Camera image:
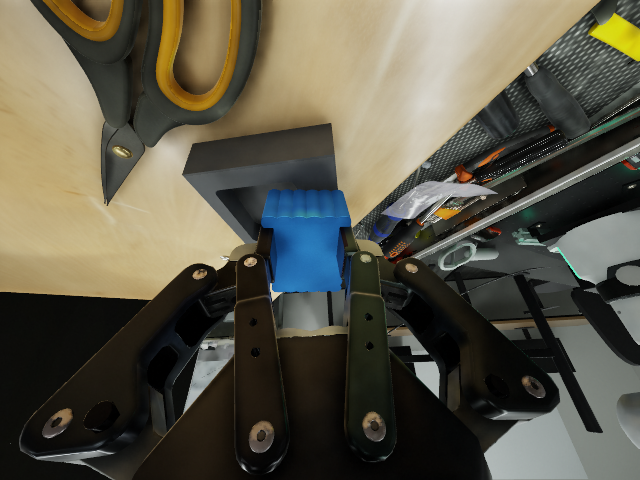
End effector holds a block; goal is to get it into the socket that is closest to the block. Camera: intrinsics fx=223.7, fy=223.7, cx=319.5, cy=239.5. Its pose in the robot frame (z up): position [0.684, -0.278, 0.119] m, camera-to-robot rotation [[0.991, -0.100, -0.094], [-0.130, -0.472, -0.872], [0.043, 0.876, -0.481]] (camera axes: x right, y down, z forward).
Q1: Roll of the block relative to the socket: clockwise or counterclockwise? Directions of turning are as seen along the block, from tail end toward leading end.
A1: clockwise
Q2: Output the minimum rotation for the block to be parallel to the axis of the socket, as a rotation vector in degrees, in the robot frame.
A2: [20, -4, 0]
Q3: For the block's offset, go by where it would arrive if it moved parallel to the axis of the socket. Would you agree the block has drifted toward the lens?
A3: Yes
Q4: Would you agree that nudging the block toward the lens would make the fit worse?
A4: Yes
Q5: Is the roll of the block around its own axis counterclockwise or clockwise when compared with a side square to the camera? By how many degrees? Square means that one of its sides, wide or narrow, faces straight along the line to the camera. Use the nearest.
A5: clockwise, 1.9°
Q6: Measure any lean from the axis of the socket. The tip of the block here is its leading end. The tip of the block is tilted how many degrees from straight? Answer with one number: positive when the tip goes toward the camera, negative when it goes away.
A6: -20.1°
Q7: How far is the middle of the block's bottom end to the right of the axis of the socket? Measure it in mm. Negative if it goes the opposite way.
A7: 24.9
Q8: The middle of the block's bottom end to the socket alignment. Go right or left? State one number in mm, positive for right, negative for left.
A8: -24.9
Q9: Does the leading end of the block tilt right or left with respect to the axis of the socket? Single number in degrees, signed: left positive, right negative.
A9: -0.9
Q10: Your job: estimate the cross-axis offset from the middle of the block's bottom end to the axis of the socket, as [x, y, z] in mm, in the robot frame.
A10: [-25.6, 0.7, 0.0]
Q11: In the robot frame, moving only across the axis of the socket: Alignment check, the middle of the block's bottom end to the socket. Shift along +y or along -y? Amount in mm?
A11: +y, 0.7 mm
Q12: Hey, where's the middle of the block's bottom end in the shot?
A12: [306, 230]
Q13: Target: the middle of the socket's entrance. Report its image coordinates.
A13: [271, 217]
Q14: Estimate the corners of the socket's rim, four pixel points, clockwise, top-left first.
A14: [212, 191], [294, 180], [312, 236], [255, 242]
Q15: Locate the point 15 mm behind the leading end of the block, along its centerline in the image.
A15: [307, 245]
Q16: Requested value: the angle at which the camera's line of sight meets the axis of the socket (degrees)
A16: 55.8°
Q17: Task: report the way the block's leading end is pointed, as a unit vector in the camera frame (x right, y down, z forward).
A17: [-0.07, -0.66, 0.75]
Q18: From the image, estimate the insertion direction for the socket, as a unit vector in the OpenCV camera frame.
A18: [-0.04, -0.88, 0.48]
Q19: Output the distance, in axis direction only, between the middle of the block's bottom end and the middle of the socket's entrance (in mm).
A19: 13.4 mm
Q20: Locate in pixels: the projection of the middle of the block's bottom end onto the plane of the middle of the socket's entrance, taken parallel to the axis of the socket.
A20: [306, 214]
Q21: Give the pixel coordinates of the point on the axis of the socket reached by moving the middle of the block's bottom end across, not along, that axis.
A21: [269, 233]
